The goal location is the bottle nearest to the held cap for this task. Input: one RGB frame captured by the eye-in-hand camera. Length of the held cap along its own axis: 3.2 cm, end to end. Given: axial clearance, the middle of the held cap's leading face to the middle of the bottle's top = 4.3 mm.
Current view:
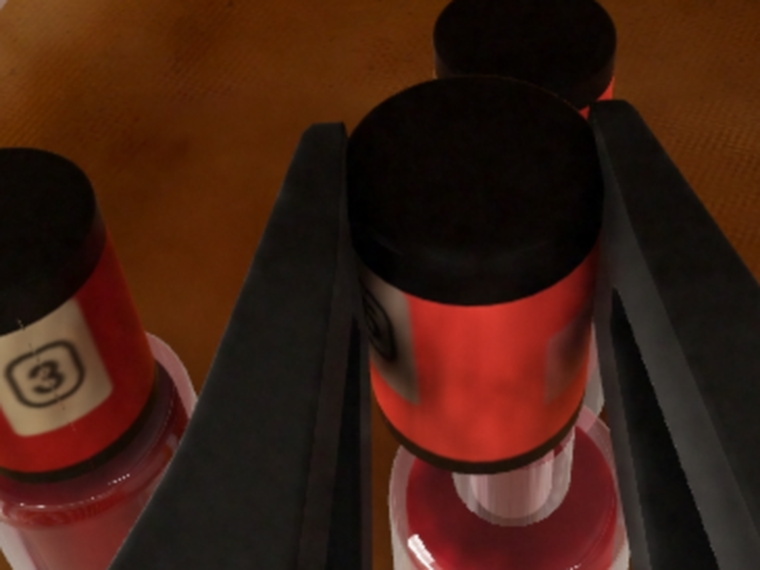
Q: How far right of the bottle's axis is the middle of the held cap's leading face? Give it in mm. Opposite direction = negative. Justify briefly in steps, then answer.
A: Lower end at (478, 376), bottle at (512, 412)
Gap along the axis ≈ 4.3 mm
Pushed straight on, it lands at (479, 399)
Its miss has a component of 33.1 px left
Scale that way ≈ 9.61 px/mm
Offset = 33.1 / 9.61 = 3.4 mm
Answer: -3.4
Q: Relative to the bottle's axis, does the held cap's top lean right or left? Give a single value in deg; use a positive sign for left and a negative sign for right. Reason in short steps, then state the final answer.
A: Lower end at (478, 376)
30 mm back along its center line: (471, 171)
If it were straight, that would be at (475, 166)
The difference has a component of 3.0 px left
At about 12.09 px/mm, that's 3.0 / 12.09 = 0.2 mm
Its top leans asin(0.2 / 30) = 0° that way
Answer: 0
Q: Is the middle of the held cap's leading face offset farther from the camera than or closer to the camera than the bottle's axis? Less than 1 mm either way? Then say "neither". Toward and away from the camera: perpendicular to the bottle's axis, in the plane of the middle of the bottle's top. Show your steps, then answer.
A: Lower end at (478, 376), bottle at (512, 412)
Gap along the axis ≈ 4.3 mm
Pushed straight on, it lands at (479, 399)
Its miss has a component of 12.2 px farther from the camera
Scale that way ≈ 8.43 px/mm
Offset = 12.2 / 8.43 = 1.4 mm
Answer: Farther
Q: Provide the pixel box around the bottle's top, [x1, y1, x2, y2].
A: [449, 359, 576, 471]
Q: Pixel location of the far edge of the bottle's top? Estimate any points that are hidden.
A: (511, 359)
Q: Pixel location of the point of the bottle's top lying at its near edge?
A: (513, 471)
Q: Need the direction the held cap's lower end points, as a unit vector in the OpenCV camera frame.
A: [0.05, 0.74, 0.67]
